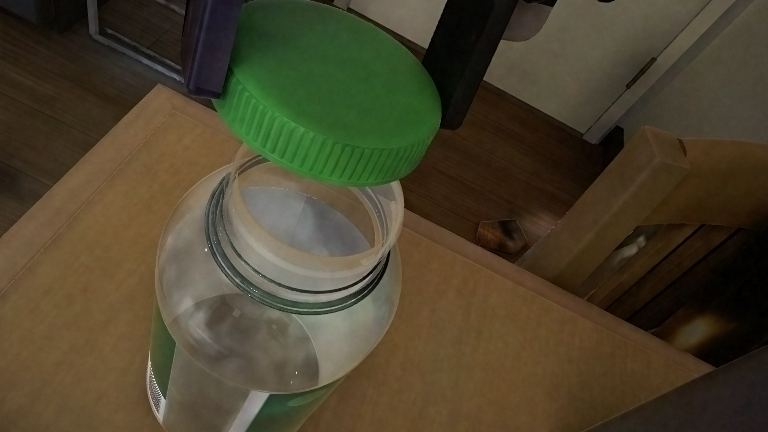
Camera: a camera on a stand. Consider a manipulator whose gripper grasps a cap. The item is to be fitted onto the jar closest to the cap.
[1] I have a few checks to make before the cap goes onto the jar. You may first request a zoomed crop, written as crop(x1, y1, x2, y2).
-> crop(120, 0, 500, 380)
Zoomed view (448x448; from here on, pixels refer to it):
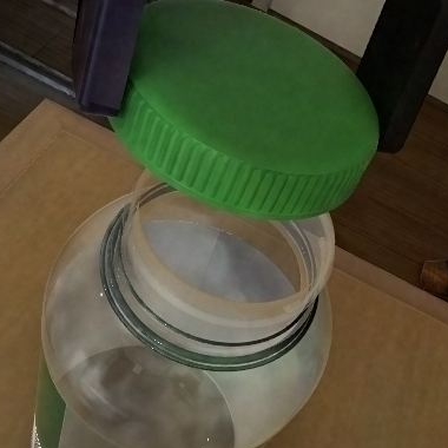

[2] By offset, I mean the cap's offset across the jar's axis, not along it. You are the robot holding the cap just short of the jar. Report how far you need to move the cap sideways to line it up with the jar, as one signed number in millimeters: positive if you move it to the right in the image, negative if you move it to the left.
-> +8.1 mm

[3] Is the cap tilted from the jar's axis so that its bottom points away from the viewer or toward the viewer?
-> toward

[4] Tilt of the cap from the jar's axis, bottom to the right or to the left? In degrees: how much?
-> 0.8° left

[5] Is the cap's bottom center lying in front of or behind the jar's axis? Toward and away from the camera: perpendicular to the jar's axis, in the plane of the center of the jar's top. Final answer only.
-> behind

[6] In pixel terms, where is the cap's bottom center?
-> [240, 120]

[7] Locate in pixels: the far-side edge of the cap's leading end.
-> [268, 59]

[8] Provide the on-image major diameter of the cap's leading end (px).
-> 274

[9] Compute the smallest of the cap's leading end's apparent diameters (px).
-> 157

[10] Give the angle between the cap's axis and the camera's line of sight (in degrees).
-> 55.1

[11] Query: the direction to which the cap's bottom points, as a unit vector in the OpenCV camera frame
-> [-0.39, 0.62, 0.68]

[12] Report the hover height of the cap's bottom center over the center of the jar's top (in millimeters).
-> 14.6

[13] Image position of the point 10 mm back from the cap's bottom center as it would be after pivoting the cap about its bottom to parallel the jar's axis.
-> [253, 86]

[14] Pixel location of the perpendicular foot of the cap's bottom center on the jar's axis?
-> [258, 175]

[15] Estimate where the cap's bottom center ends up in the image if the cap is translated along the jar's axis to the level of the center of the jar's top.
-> [223, 163]

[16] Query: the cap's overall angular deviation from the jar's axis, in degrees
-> 6.6
